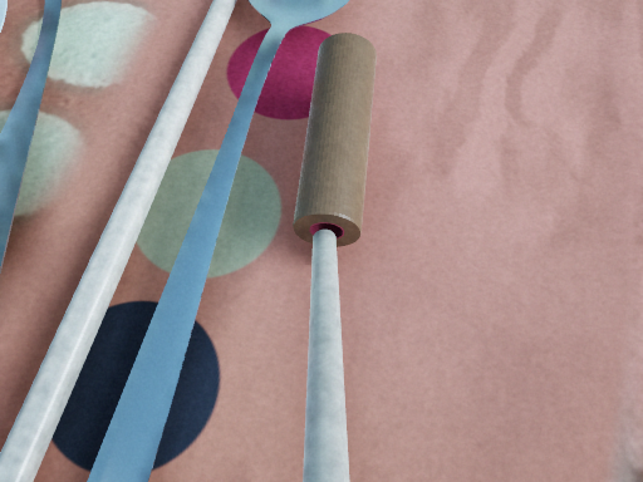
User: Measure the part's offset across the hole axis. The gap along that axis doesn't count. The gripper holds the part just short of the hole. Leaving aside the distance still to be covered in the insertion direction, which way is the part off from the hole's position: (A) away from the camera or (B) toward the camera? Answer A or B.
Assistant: B
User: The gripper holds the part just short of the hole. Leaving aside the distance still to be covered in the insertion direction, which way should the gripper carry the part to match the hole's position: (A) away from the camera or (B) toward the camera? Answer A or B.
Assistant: A
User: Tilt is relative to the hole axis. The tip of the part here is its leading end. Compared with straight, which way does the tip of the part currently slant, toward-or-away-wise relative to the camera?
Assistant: Away from the camera
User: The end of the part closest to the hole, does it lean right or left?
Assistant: It leans left.
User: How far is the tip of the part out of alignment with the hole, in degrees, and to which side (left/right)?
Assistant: 4 degrees, left
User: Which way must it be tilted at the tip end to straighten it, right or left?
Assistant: right
